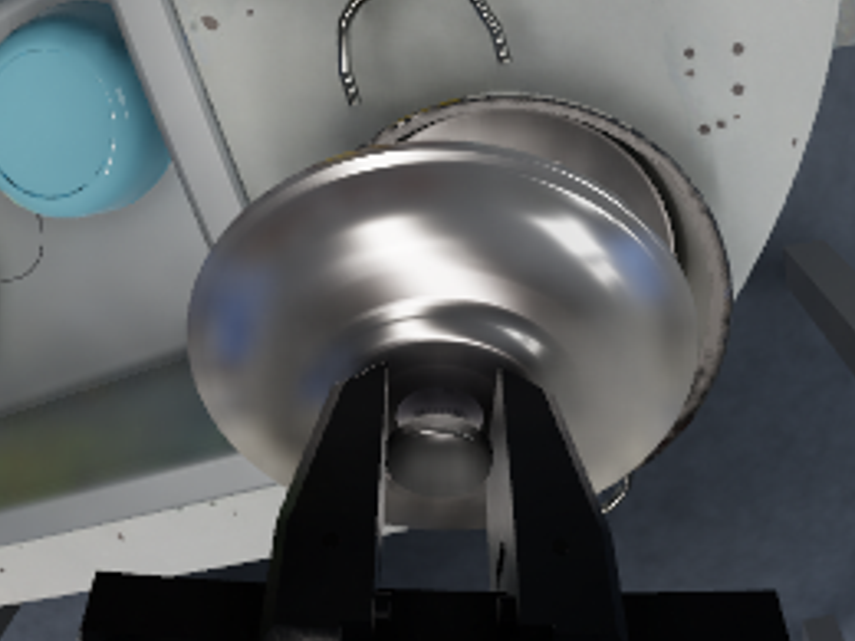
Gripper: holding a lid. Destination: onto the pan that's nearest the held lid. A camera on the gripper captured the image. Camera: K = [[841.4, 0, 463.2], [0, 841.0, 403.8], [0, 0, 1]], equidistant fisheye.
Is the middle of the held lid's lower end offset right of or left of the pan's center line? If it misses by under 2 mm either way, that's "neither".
Left
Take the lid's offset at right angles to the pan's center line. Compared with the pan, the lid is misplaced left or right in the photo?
Left
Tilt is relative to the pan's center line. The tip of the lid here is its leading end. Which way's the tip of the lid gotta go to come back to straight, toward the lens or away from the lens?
Away
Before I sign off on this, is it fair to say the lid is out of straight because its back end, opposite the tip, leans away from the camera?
Yes
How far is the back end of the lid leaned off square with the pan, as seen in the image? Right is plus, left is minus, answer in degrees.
4°
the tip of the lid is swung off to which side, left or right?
left
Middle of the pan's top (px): [508, 323]
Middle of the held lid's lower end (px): [441, 369]
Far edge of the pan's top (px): [488, 509]
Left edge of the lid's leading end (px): [191, 359]
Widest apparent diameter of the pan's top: 451 px
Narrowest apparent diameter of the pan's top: 409 px
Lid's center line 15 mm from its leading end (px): [439, 426]
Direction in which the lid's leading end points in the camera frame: [0.00, -0.71, 0.71]
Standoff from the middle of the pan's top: 23.0 mm
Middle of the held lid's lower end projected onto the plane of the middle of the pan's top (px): [449, 321]
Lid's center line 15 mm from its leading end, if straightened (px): [435, 408]
